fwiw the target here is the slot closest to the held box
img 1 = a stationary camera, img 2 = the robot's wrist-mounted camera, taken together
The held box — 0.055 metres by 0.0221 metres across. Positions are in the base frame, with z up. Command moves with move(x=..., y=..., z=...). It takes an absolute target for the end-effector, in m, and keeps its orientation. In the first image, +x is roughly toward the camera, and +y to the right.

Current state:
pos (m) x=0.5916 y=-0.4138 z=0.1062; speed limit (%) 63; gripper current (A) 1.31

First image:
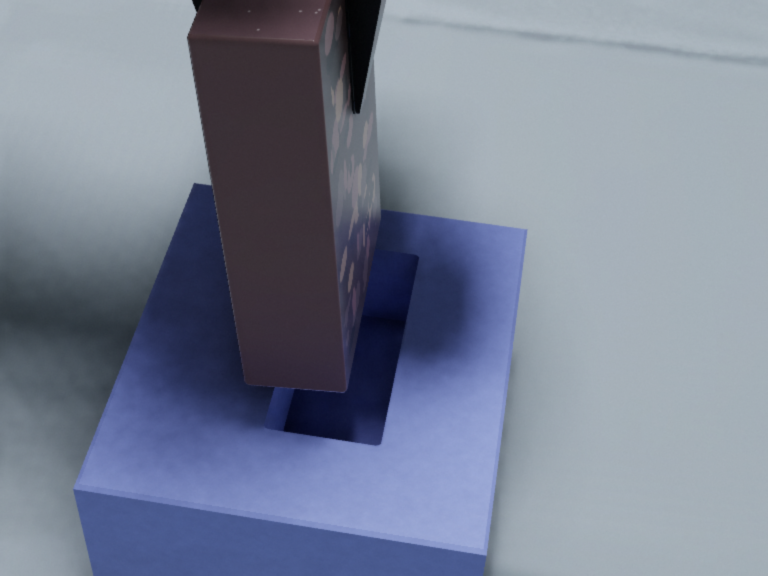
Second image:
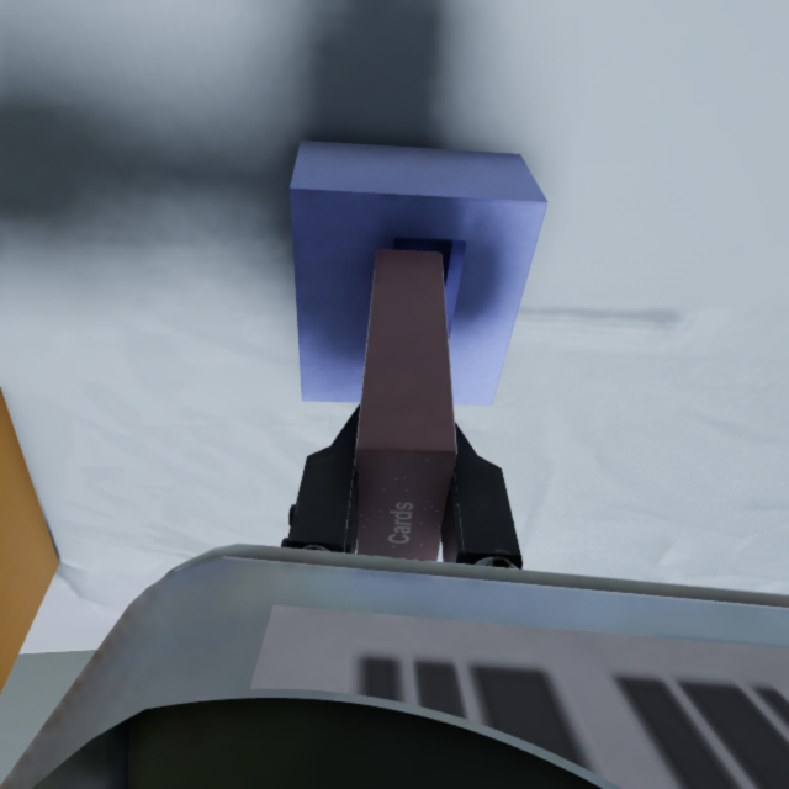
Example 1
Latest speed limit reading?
63%

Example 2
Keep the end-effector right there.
move(x=0.5916, y=-0.4138, z=0.1062)
